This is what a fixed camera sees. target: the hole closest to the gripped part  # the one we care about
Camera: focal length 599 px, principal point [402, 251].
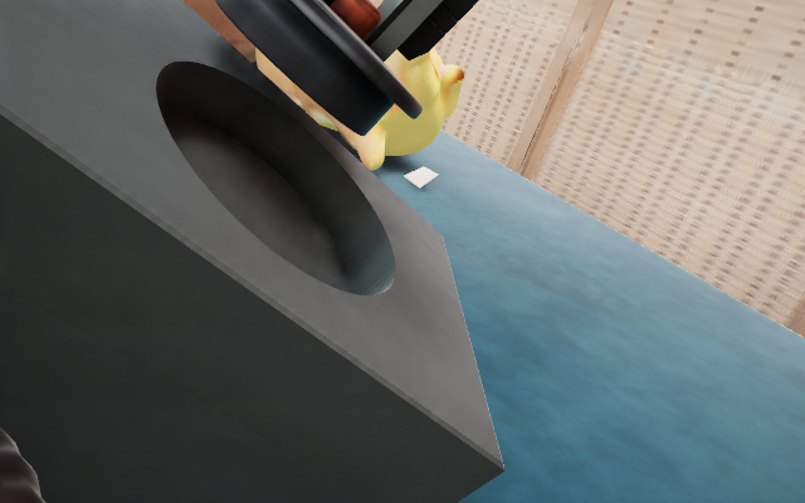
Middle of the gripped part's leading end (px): [293, 70]
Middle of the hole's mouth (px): [291, 175]
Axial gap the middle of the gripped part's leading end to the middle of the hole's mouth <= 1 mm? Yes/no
No
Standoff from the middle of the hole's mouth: 0.0095 m
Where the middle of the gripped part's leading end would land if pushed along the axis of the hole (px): [269, 96]
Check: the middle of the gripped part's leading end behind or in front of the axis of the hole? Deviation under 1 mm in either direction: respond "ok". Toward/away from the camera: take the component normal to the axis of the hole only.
Behind
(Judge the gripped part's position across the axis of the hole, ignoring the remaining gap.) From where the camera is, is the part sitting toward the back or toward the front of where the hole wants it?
back
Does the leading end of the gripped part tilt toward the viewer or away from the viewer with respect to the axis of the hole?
Toward
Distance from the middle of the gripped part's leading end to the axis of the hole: 0.0350 m
